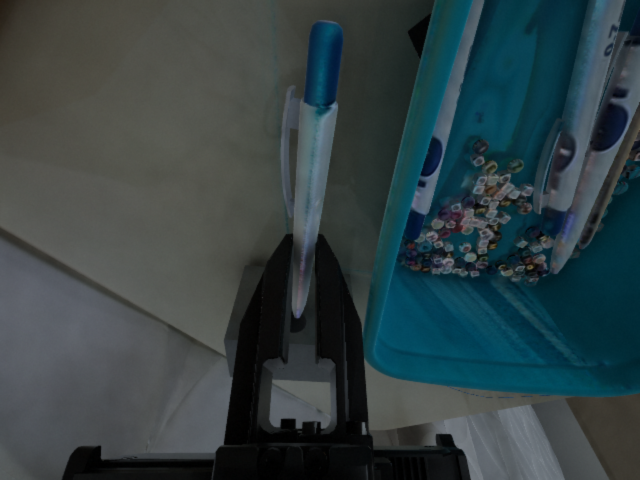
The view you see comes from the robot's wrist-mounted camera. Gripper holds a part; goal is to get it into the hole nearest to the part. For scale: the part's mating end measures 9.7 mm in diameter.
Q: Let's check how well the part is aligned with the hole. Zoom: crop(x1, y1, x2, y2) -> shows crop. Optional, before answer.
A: crop(250, 280, 350, 380)
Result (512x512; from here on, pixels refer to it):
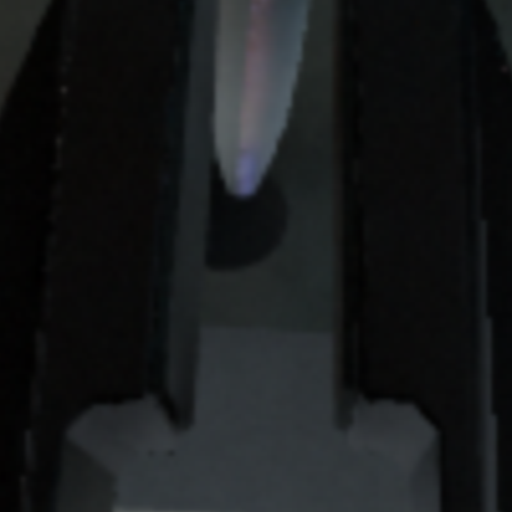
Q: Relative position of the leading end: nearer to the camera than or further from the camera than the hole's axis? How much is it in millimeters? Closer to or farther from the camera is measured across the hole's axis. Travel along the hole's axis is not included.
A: Further, 2.7 mm
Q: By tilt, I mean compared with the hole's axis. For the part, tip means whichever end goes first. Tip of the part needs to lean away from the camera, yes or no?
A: No
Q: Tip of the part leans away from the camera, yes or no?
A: Yes
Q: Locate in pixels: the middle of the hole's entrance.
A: (225, 213)
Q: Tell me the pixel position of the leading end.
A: (241, 184)
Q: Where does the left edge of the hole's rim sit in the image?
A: (161, 206)
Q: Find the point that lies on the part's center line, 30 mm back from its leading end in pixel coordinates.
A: (256, 37)
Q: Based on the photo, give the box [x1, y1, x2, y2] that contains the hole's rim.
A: [161, 160, 288, 270]
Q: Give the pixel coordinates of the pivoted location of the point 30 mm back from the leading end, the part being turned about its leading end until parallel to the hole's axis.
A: (262, 14)
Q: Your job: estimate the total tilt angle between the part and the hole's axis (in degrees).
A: 6°
